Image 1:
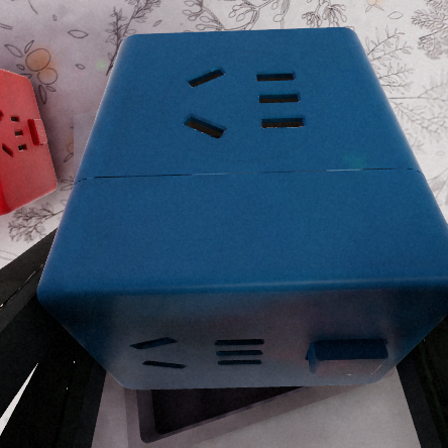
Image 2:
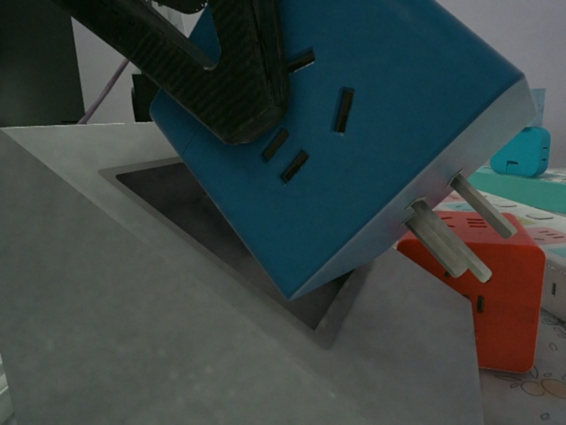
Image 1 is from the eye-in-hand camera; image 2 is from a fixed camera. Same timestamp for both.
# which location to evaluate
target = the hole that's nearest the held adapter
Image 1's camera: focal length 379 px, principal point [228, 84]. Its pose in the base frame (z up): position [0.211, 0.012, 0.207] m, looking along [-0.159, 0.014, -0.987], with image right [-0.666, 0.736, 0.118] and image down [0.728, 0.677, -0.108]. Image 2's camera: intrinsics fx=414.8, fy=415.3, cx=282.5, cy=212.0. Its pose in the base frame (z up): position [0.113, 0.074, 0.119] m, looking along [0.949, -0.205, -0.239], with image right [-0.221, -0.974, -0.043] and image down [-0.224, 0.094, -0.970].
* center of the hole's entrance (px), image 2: [265, 218]

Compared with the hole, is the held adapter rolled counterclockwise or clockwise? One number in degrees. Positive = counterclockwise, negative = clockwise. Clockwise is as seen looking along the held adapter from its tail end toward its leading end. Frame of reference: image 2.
-13

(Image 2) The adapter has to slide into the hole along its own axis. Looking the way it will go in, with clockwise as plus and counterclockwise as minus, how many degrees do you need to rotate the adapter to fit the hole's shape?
-13°

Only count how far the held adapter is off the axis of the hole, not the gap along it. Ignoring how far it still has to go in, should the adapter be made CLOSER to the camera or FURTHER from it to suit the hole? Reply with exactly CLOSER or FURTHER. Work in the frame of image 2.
FURTHER

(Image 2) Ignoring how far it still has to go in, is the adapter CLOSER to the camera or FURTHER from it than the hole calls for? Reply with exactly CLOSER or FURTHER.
CLOSER

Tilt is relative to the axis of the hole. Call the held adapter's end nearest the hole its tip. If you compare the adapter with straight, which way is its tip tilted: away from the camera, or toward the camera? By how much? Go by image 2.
Away from the camera, 6 degrees

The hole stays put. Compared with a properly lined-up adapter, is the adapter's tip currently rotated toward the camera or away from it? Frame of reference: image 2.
The tip is rotated 6° away from the camera.
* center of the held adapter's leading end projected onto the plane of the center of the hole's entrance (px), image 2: [260, 221]
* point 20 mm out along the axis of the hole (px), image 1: [231, 255]
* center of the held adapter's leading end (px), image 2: [276, 195]
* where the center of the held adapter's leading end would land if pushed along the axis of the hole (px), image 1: [245, 267]
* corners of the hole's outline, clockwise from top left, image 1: [120, 202], [296, 156], [382, 363], [140, 445]

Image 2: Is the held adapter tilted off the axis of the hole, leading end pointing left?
yes

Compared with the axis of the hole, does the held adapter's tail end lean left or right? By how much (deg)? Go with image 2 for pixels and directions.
right, 9°

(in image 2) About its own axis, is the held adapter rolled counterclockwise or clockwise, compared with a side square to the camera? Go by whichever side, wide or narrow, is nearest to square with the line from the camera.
clockwise
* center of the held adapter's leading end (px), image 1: [245, 260]
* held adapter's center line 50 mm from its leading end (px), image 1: [244, 149]
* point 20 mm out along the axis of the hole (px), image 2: [297, 163]
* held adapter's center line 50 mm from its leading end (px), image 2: [401, 47]
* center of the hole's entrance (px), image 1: [234, 272]

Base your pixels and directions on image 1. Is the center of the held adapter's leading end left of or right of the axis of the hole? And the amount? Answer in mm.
right, 3.5 mm

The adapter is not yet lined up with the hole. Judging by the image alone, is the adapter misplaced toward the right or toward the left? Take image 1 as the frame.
Toward the right
